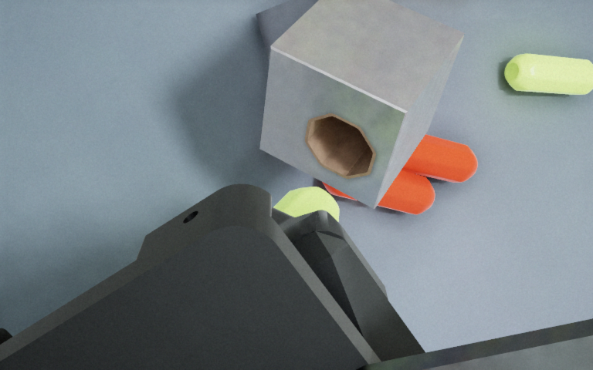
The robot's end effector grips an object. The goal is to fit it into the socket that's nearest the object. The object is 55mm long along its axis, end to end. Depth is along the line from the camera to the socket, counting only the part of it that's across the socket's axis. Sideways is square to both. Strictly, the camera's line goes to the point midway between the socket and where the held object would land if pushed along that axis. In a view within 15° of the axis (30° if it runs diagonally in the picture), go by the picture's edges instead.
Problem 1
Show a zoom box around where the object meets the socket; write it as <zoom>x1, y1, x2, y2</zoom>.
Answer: <zoom>250, 100, 420, 270</zoom>
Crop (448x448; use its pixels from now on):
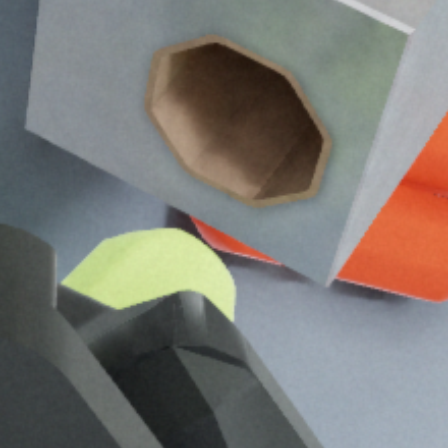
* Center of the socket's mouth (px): [235, 124]
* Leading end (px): [198, 263]
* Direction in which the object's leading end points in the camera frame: [0.65, -0.65, 0.40]
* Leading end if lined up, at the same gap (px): [178, 194]
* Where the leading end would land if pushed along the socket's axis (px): [251, 192]

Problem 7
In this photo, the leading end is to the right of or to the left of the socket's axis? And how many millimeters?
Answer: Right, 6.4 mm

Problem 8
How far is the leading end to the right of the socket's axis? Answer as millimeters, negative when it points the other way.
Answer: +6.4

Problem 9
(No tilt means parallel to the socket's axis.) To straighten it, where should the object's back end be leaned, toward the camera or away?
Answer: It should be leaned toward the camera.

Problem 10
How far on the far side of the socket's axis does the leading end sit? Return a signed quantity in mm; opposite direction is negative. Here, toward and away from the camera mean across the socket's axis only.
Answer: +7.8

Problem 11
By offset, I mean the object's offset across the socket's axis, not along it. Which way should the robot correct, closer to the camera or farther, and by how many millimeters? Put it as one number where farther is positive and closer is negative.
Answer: -7.8 mm
